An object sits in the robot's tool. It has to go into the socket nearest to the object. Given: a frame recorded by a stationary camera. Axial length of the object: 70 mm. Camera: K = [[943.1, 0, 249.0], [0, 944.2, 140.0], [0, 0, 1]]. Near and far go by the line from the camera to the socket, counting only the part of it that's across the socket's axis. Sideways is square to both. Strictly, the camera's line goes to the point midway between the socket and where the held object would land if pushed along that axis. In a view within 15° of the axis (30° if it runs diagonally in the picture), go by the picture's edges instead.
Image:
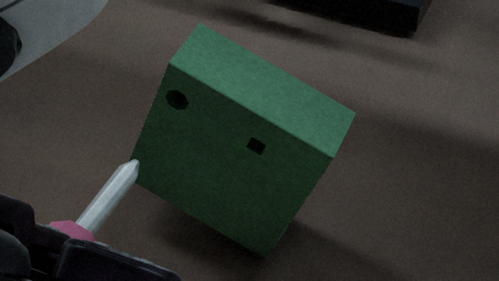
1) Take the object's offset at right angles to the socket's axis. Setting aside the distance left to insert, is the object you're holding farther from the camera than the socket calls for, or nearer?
Farther
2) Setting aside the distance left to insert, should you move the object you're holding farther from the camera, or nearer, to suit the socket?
Nearer
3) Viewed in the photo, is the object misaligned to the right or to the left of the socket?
Right
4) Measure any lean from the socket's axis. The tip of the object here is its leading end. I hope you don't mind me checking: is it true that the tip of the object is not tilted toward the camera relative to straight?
Yes
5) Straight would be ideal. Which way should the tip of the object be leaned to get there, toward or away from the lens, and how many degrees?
Toward the lens, 4°
